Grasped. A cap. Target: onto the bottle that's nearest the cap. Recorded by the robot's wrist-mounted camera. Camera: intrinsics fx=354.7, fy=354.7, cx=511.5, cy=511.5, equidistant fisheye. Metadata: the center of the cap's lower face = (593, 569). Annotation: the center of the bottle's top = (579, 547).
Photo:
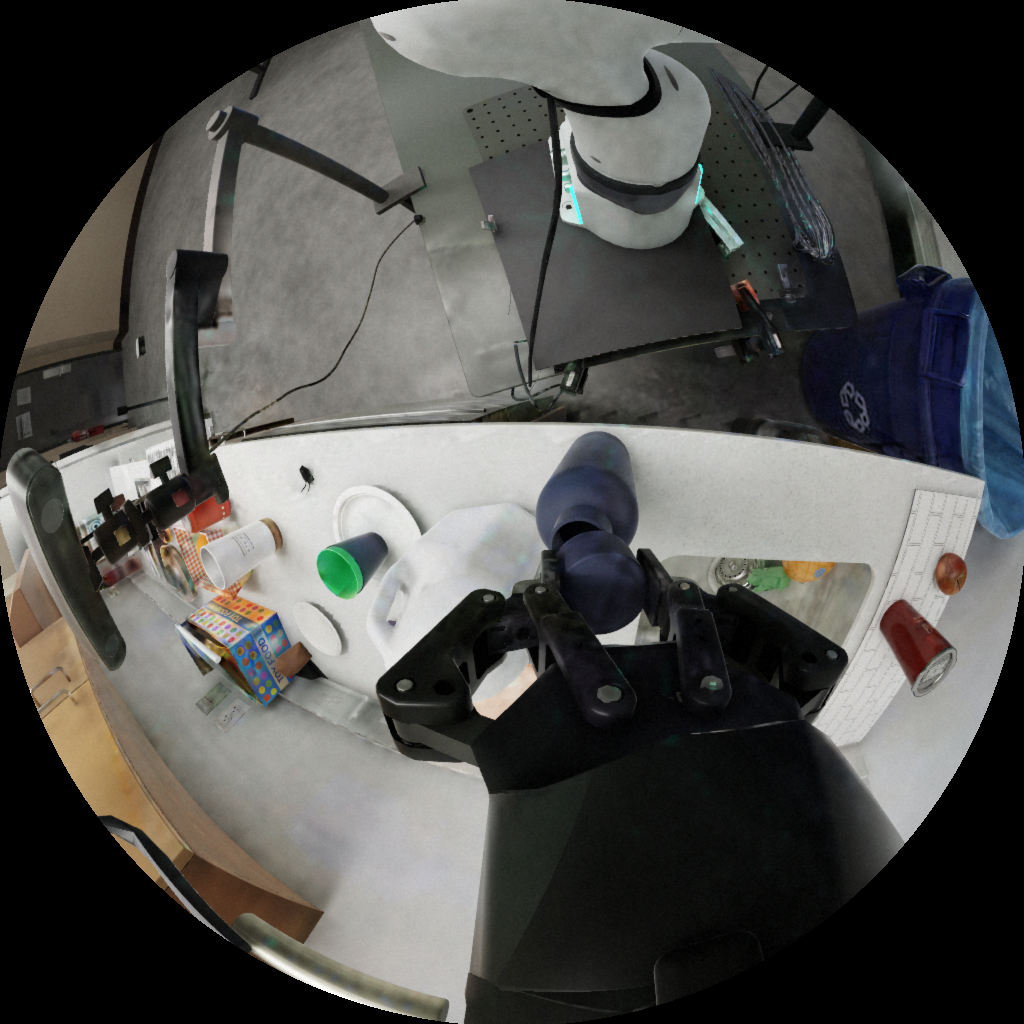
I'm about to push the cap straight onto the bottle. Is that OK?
Not yet. Swing the cap's back end 12 degrees left and 6 degrees to the far side, pivoting on its leading end. Move the cap 9.5 mm left and 1.8 mm to the far side. Then guide it straight on.

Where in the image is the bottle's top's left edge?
(548, 541)

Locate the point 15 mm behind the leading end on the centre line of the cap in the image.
(598, 583)

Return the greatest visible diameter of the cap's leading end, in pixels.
84

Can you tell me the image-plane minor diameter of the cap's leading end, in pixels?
74

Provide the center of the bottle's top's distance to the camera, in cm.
20.3 cm

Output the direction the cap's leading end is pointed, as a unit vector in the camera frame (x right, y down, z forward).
[0.06, -0.29, 0.96]

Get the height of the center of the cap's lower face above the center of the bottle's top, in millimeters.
25.0

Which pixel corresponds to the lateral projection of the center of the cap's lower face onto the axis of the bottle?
(574, 569)

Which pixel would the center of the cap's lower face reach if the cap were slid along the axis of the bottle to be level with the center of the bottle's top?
(596, 547)

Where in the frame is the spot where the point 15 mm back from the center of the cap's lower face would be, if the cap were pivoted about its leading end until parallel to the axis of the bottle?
(590, 585)
